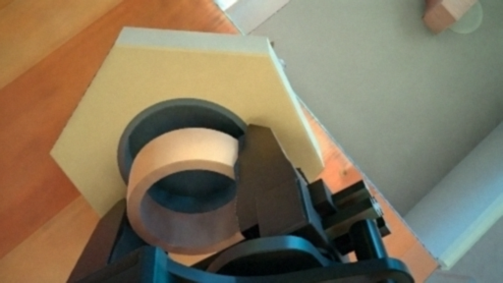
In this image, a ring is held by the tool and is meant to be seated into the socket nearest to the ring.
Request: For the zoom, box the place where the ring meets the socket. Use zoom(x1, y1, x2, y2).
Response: zoom(70, 50, 300, 280)
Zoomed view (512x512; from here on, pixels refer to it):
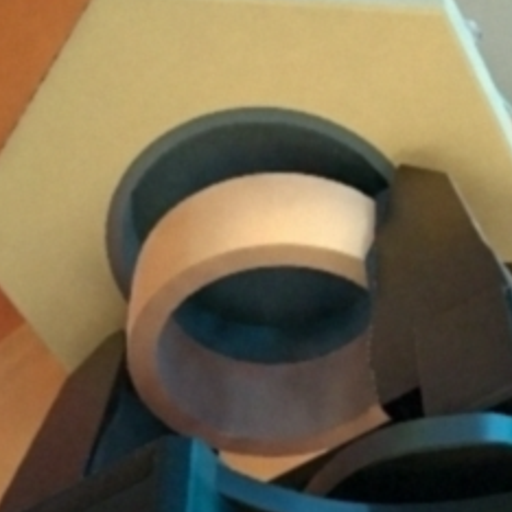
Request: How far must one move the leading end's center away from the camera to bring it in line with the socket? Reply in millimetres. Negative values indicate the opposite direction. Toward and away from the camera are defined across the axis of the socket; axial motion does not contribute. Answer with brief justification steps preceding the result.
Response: Leading end at (277, 283), socket at (266, 249)
Gap along the axis ≈ 5.2 mm
Pushed straight in, it lands at (279, 263)
Its miss has a component of 12.6 px farther from the camera
Scale that way ≈ 5.69 px/mm
Offset = 12.6 / 5.69 = 2.2 mm
So: -2.2
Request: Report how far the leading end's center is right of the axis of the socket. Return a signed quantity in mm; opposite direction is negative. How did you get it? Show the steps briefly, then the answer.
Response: Leading end at (277, 283), socket at (266, 249)
Gap along the axis ≈ 5.2 mm
Pushed straight in, it lands at (279, 263)
Its miss has a component of 14.9 px right
Scale that way ≈ 6.86 px/mm
Offset = 14.9 / 6.86 = 2.2 mm
So: 2.2
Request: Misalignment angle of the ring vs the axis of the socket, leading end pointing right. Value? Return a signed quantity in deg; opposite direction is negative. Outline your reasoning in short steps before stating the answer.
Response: Leading end at (277, 283)
10 mm back along its center line: (279, 332)
If it were straight, that would be at (273, 325)
The difference has a component of 7.0 px right
At about 7.35 px/mm, that's 7.0 / 7.35 = 1.0 mm
Its tail end leans asin(1.0 / 10) = 6° that way, so its leading end points left
So: -6
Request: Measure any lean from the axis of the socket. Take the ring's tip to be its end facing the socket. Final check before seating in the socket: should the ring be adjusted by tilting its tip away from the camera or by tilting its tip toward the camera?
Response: It should be adjusted by tilting its tip 6° away from the camera.
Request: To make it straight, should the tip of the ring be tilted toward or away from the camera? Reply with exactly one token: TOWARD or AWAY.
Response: AWAY
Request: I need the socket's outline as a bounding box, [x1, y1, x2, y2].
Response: [121, 122, 408, 362]
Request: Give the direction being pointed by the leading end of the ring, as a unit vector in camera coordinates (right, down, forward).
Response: [-0.11, -0.61, 0.78]
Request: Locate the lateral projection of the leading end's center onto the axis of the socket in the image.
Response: (263, 269)
